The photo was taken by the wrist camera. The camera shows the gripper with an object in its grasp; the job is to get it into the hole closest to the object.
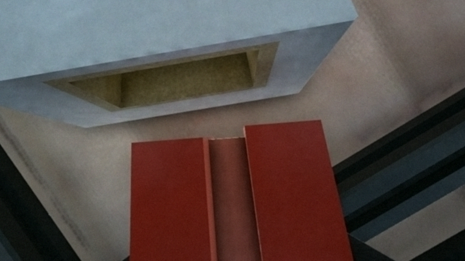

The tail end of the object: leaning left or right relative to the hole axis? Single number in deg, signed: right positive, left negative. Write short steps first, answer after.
Leading end at (226, 129)
20 mm back along its center line: (235, 215)
If it were straight, that would be at (239, 219)
The difference has a component of 2.8 px left
At about 4.42 px/mm, that's 2.8 / 4.42 = 0.6 mm
Its tail end leans asin(0.6 / 20) = 2° that way, so its leading end points right
Final answer: -2
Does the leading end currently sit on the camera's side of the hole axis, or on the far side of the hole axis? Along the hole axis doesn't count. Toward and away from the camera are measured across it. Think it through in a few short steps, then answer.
Leading end at (226, 129), hole at (176, 84)
Gap along the axis ≈ 15.3 mm
Pushed straight in, it lands at (218, 74)
Its miss has a component of 6.0 px towards the camera
Scale that way ≈ 1.5 px/mm
Offset = 6.0 / 1.5 = 4.0 mm
Final answer: camera's side
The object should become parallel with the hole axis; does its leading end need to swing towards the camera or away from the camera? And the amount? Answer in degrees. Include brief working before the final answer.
If it were straight, the object would be seen about 80° from end-on
It's seen about 88° from end-on
Its tail end leans 88 - 80 = 8° away from the camera, so its leading end points towards the camera
Final answer: away, 8 degrees
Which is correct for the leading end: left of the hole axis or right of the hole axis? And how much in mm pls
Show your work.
Leading end at (226, 129), hole at (176, 84)
Gap along the axis ≈ 15.3 mm
Pushed straight in, it lands at (218, 74)
Its miss has a component of 42.5 px right
Scale that way ≈ 3.58 px/mm
Offset = 42.5 / 3.58 = 11.9 mm
Final answer: right, 11.9 mm
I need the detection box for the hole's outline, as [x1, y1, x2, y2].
[67, 49, 259, 108]
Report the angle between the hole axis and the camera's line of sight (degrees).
66 degrees
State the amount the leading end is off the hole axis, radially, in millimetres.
12.5 mm
